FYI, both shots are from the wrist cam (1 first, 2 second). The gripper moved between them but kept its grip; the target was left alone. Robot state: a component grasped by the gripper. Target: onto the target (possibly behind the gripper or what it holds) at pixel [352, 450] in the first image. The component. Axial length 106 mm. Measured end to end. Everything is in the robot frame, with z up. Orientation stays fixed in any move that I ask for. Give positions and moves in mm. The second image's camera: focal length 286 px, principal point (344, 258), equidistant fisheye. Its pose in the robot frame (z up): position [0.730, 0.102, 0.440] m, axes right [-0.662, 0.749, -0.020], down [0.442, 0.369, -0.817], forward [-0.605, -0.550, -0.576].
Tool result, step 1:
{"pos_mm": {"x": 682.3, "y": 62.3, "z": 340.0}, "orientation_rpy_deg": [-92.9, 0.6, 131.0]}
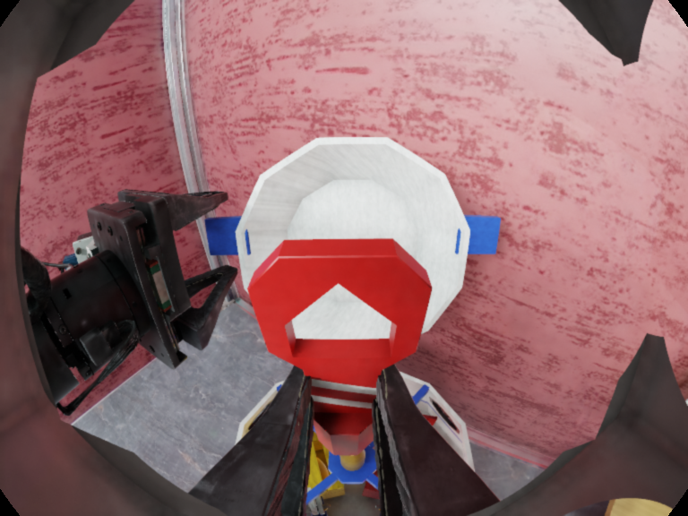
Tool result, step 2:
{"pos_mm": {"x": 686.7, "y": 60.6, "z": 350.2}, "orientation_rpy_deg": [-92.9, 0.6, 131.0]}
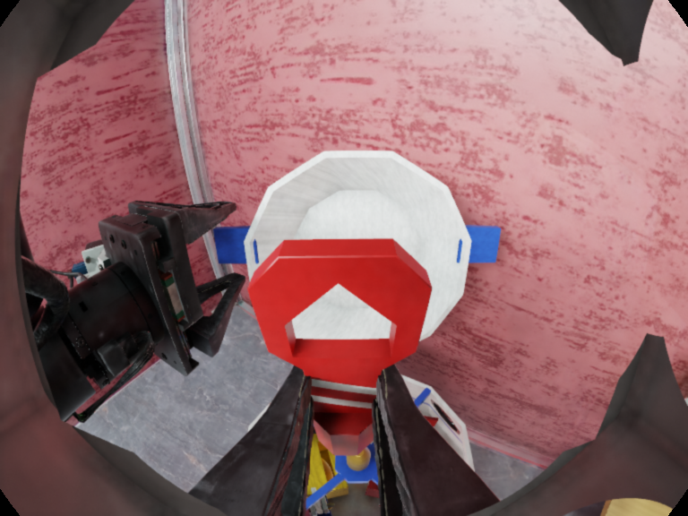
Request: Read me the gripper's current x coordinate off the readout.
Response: 686.7 mm

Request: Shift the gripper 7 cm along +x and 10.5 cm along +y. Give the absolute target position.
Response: {"x": 756.7, "y": 165.6, "z": 350.2}

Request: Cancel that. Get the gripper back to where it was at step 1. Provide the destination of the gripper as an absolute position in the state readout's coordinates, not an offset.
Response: {"x": 682.3, "y": 62.3, "z": 340.0}
